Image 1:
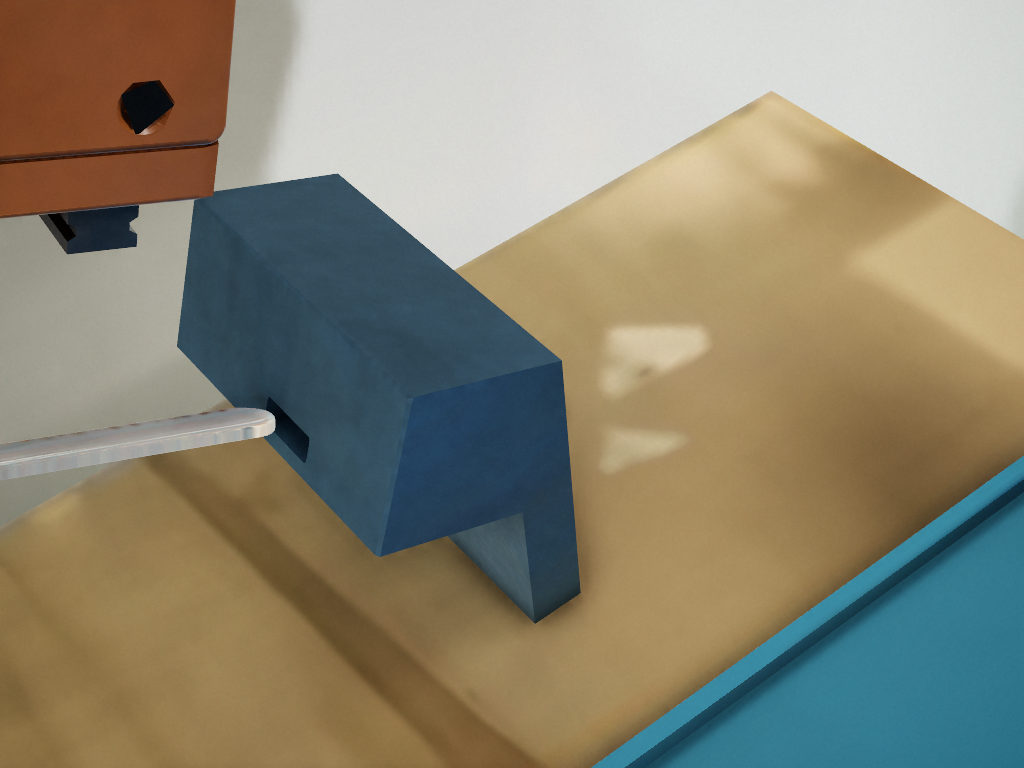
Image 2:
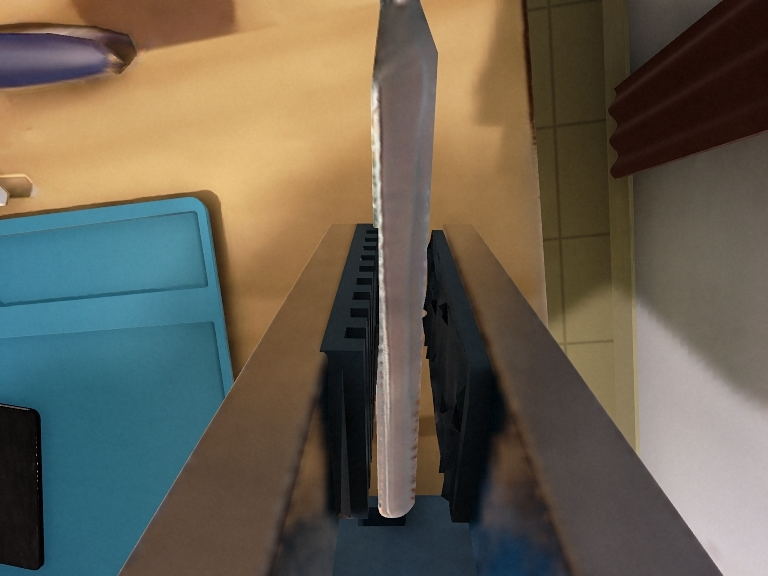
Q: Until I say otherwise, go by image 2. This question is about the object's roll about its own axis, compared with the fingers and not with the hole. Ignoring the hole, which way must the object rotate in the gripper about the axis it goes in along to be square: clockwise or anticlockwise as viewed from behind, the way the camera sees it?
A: clockwise
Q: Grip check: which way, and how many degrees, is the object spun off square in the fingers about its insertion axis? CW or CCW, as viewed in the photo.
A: CCW 12°
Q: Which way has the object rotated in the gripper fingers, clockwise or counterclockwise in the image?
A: Counterclockwise
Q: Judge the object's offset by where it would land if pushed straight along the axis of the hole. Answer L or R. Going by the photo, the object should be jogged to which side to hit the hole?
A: L
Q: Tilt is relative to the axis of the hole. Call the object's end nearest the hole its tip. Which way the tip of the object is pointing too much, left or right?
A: It points too much to the left.
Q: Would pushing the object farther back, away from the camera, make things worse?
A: No
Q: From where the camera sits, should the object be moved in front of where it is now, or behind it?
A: behind
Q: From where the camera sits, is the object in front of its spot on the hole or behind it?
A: in front
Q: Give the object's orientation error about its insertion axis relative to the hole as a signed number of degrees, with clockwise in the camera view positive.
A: -14°
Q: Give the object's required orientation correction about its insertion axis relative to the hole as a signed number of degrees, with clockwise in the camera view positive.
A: 14°
